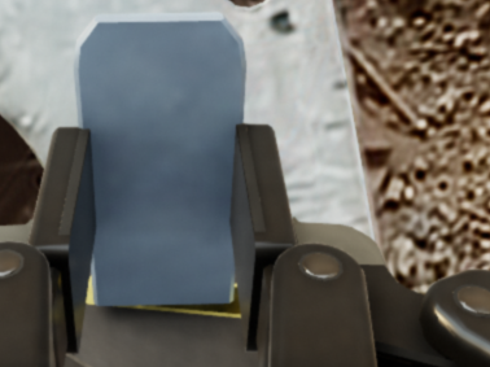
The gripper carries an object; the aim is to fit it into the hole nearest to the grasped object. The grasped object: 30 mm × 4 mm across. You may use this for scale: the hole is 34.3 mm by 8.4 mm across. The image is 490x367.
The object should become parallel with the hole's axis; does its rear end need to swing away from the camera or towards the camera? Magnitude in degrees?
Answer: towards, 2.5°
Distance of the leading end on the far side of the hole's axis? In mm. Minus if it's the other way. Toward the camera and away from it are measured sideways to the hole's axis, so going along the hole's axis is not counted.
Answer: -4.5
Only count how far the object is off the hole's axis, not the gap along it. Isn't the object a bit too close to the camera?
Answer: Yes
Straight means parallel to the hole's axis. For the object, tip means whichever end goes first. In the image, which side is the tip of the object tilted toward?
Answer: Right
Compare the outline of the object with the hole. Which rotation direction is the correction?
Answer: Clockwise
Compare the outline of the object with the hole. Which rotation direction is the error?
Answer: Counterclockwise
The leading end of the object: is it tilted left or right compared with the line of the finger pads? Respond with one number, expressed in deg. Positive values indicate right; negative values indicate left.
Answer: +0.7
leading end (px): [163, 298]
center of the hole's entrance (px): [179, 295]
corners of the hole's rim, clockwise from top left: [106, 275], [256, 288], [256, 315], [100, 301]
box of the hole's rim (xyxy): [100, 275, 256, 315]
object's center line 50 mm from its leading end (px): [160, 88]
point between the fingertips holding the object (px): [163, 164]
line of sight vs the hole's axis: 45.1°
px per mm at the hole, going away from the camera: 3.2
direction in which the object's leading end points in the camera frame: [0.01, 0.85, 0.53]
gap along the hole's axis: 3.4 mm
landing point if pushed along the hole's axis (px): [163, 309]
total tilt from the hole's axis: 2.9°
